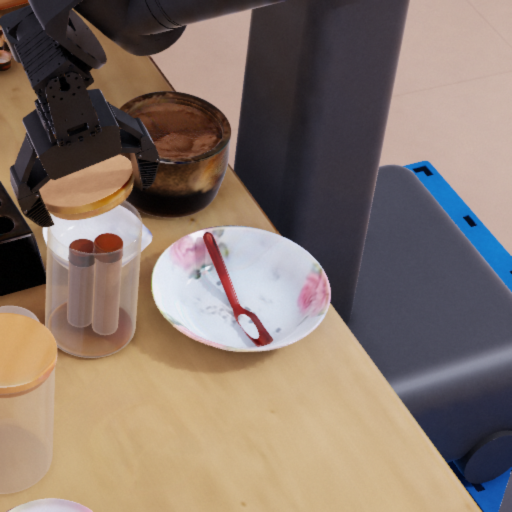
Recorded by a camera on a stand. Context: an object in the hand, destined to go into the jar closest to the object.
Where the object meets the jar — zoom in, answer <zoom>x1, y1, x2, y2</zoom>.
<zoom>30, 150, 190, 310</zoom>
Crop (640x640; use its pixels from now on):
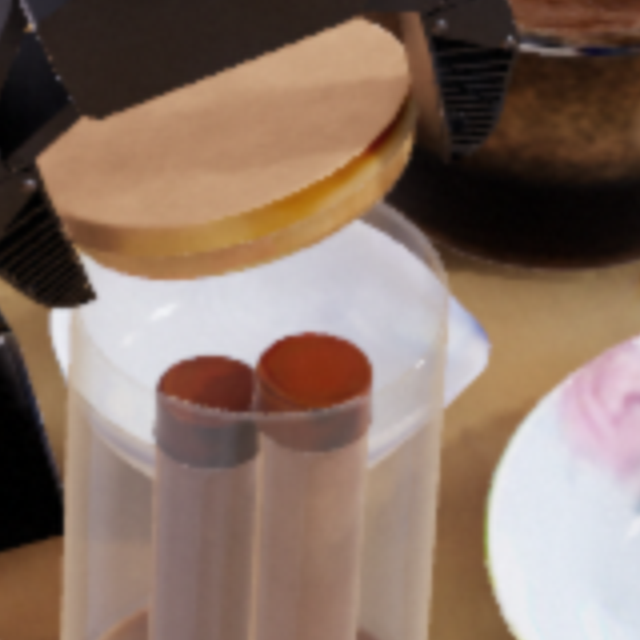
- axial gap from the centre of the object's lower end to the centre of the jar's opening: 27.6 mm
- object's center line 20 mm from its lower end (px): (220, 116)

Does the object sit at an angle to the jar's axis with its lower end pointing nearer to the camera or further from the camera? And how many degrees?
nearer, 9°

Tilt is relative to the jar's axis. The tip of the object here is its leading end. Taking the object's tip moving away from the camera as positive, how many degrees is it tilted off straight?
-9°
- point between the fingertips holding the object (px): (279, 265)
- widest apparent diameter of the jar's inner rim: 368 px
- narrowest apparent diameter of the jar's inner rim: 239 px
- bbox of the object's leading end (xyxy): [73, 85, 412, 281]
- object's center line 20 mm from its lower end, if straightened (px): (245, 121)
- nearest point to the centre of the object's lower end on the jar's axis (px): (265, 210)
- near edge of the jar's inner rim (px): (255, 414)

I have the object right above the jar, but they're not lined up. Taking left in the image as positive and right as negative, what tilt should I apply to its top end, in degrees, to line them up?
-18°
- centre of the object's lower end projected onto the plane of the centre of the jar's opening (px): (239, 262)
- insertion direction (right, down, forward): [-0.10, 0.74, 0.66]

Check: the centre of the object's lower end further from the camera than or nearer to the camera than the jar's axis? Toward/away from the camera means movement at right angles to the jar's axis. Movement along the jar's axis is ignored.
further
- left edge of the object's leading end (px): (73, 221)
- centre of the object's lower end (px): (242, 181)
